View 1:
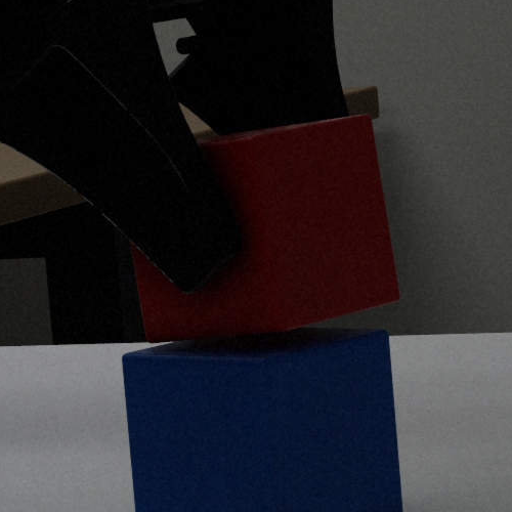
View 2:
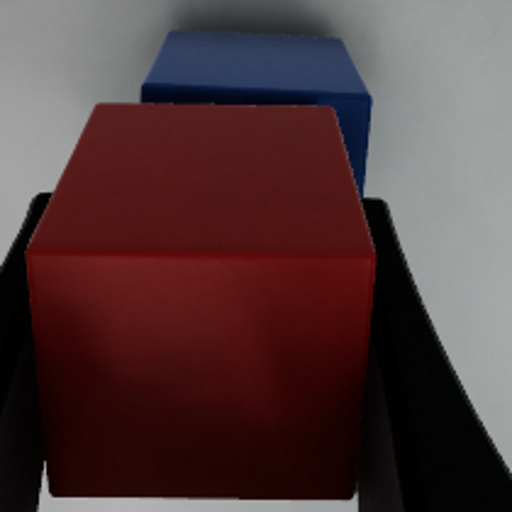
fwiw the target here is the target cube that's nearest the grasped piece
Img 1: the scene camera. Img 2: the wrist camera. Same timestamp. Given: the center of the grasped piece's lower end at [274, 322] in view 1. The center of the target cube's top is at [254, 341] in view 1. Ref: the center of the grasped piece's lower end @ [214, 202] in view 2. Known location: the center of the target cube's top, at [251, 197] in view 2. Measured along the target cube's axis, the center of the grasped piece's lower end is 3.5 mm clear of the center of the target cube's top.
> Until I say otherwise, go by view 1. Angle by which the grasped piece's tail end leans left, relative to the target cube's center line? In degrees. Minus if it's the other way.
4
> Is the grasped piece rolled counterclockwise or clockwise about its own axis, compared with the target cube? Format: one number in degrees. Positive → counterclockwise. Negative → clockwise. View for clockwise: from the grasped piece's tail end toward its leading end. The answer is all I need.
2
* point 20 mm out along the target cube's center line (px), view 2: [251, 247]
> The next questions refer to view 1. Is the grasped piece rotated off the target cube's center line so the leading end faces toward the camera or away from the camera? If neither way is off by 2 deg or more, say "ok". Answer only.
toward
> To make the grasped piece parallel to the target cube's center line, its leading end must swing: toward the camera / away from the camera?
away
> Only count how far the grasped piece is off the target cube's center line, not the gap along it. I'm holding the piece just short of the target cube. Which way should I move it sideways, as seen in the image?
Left.
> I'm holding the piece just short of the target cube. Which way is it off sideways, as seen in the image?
Right.
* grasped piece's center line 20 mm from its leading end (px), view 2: [210, 262]
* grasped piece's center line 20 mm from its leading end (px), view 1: [261, 244]
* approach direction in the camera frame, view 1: [0.09, 0.99, 0.11]
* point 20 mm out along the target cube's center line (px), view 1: [248, 262]
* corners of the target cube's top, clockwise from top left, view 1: [118, 353], [244, 324], [391, 328], [265, 359]
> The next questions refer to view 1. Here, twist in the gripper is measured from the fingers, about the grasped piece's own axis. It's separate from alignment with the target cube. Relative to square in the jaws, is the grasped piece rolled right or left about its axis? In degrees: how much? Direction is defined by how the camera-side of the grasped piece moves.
1 deg right
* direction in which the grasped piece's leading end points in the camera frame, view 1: [0.16, 0.98, 0.05]
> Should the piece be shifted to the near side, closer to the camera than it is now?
Yes
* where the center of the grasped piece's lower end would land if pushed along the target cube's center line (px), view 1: [275, 336]
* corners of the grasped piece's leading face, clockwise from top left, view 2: [94, 100], [334, 104], [322, 294], [104, 291]
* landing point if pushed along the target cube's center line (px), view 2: [215, 194]
